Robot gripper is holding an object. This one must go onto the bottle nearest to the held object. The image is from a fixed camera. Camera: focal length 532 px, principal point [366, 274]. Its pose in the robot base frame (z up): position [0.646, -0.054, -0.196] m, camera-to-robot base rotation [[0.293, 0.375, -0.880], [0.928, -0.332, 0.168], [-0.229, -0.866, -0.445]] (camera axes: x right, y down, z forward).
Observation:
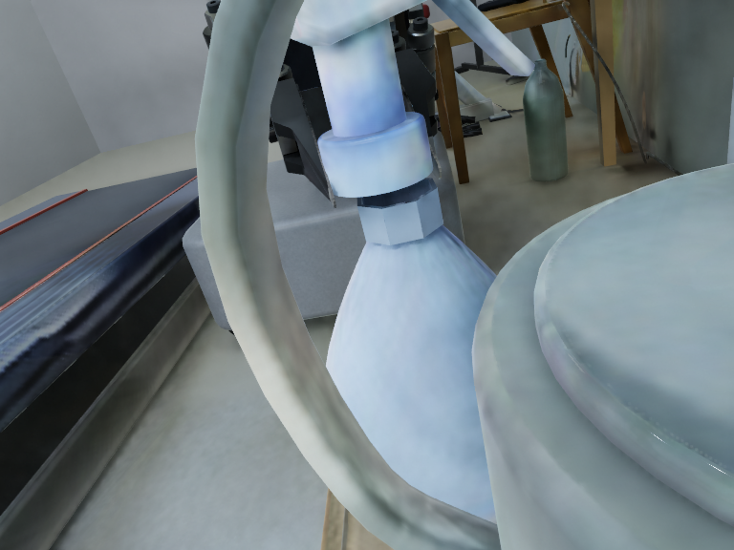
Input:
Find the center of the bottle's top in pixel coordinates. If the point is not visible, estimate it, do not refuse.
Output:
[395, 191]

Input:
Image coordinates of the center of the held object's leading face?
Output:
[380, 177]

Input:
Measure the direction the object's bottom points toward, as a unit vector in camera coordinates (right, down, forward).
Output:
[0.21, 0.88, 0.43]

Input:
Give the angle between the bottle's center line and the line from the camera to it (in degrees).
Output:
71

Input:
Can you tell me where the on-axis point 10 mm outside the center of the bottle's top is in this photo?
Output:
[389, 161]

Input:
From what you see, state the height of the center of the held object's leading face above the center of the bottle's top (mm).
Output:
6

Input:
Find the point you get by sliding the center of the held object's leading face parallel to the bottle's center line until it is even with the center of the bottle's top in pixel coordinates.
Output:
[385, 197]

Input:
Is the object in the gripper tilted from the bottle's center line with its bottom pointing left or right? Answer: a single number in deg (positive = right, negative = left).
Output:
-1

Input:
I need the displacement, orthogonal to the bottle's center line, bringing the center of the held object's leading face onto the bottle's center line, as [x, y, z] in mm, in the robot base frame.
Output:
[-1.7, 4.1, 0.0]

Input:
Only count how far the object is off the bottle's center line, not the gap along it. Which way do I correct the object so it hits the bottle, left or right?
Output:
right

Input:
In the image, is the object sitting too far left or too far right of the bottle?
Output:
Left

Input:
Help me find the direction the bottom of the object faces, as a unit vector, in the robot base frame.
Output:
[0.01, -0.02, -1.00]

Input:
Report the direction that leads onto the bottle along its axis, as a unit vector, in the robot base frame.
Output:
[0.00, 0.00, -1.00]

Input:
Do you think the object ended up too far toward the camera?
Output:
Yes

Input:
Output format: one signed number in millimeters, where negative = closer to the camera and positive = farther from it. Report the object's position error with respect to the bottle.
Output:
-3

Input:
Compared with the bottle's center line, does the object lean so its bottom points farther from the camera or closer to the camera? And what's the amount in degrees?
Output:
1 deg closer

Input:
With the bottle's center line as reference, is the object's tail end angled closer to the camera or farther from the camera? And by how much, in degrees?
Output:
1 deg farther

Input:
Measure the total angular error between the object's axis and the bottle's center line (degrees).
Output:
1
